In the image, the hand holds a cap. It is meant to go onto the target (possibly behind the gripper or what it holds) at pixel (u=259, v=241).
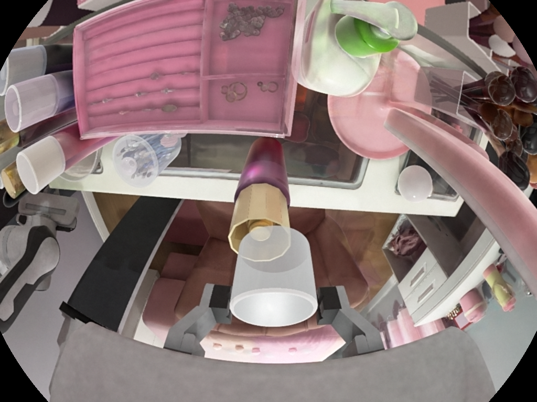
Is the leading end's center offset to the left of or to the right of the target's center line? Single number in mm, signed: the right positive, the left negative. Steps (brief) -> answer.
Leading end at x=274, y=251, target at x=259, y=241
Gap along the axis ≈ 3.1 mm
Pushed straight on, it lands at x=274, y=248
Its miss has a component of 14.7 px to the right
Scale that way ≈ 1.45 px/mm
Offset = 14.7 / 1.45 = 10.1 mm
Answer: +10.1

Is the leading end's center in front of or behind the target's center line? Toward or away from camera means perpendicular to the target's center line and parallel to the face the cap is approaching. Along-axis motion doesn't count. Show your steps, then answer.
Leading end at x=274, y=251, target at x=259, y=241
Gap along the axis ≈ 3.1 mm
Pushed straight on, it lands at x=274, y=248
Its miss has a component of 6.7 px away from the viewer
Scale that way ≈ 1.0 px/mm
Offset = 6.7 / 1.0 = 6.7 mm
Answer: behind

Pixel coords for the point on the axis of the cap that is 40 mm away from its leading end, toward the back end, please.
x=274, y=303

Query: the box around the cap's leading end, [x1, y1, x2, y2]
[239, 225, 309, 272]

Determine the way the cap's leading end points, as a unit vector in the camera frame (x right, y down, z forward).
[0.02, -0.56, 0.83]

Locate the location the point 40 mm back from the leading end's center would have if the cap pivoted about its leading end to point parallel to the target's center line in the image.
x=275, y=303
